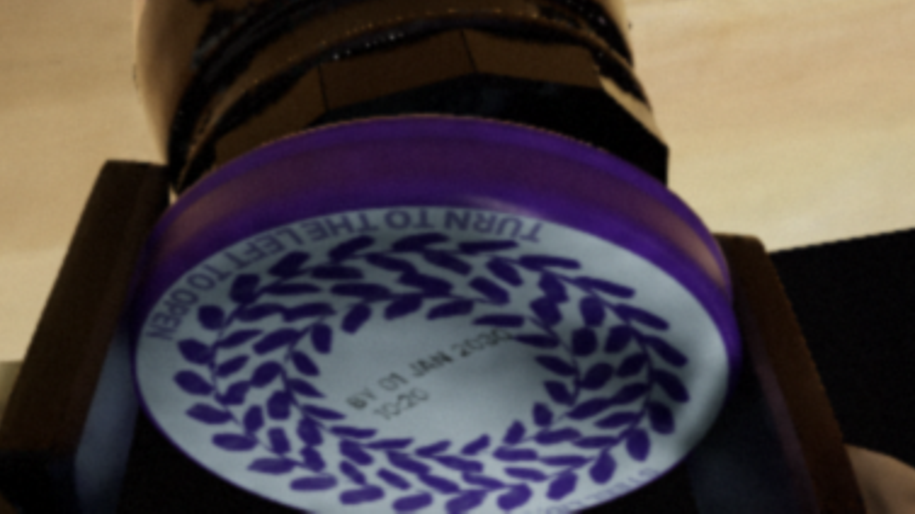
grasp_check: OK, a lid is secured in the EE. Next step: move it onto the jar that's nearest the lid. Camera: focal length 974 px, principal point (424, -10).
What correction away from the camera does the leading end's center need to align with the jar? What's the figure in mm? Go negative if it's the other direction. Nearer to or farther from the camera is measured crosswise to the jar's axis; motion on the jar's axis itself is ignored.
+0.5
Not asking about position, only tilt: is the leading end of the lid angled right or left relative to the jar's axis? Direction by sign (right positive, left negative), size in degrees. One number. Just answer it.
+13.0
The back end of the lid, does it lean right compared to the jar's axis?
No
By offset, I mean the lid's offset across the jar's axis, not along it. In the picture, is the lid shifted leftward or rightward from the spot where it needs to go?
It's shifted leftward.
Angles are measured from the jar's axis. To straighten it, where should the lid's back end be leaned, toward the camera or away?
It should be leaned away from the camera.
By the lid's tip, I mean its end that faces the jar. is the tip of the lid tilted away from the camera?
yes
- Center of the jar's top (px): (438, 251)
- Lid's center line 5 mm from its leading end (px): (431, 359)
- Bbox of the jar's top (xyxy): [184, 74, 669, 380]
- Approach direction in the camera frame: [-0.21, -0.64, 0.74]
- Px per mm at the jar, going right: 8.3
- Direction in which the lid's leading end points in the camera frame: [0.02, -0.61, 0.79]
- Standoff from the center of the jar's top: 8.7 mm
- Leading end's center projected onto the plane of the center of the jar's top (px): (415, 254)
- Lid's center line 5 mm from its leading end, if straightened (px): (441, 359)
